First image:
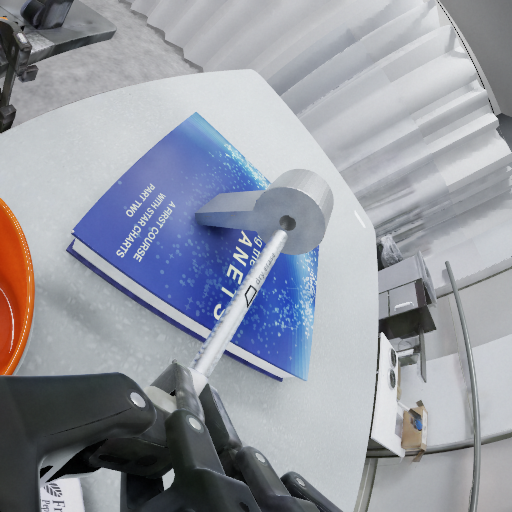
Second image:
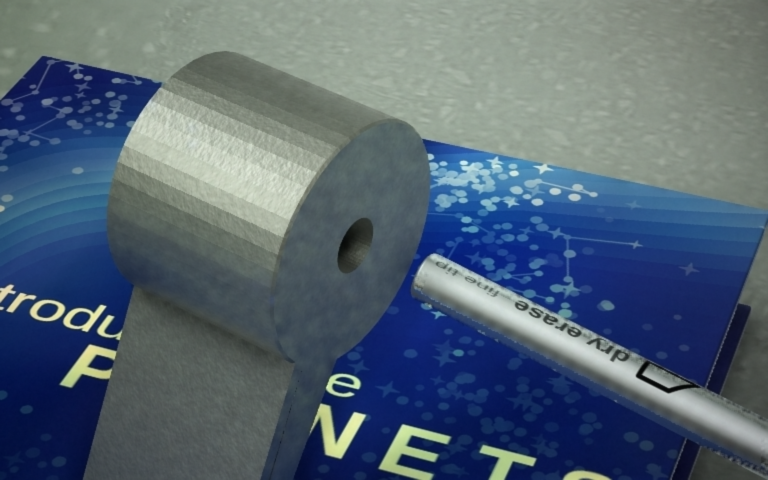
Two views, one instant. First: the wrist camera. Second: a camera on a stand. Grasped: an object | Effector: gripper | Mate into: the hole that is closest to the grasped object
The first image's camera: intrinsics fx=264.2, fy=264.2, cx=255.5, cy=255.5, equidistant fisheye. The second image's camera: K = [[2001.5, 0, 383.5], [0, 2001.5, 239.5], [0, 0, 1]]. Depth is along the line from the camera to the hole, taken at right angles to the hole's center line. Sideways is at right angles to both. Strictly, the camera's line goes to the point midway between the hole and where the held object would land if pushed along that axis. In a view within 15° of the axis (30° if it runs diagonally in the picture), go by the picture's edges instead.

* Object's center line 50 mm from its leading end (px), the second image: (652, 390)
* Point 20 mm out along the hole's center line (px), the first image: (278, 237)
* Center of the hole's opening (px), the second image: (355, 245)
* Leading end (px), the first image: (280, 235)
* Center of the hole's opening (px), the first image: (287, 223)
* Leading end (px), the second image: (422, 274)
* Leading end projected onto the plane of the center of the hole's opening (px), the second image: (357, 245)
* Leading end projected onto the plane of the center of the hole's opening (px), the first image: (287, 223)
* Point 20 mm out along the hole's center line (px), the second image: (439, 283)
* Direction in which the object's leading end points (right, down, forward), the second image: [-0.84, -0.42, 0.33]

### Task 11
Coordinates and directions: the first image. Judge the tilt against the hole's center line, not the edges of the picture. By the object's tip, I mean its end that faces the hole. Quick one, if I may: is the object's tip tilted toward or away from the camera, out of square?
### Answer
Toward
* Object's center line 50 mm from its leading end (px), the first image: (246, 294)
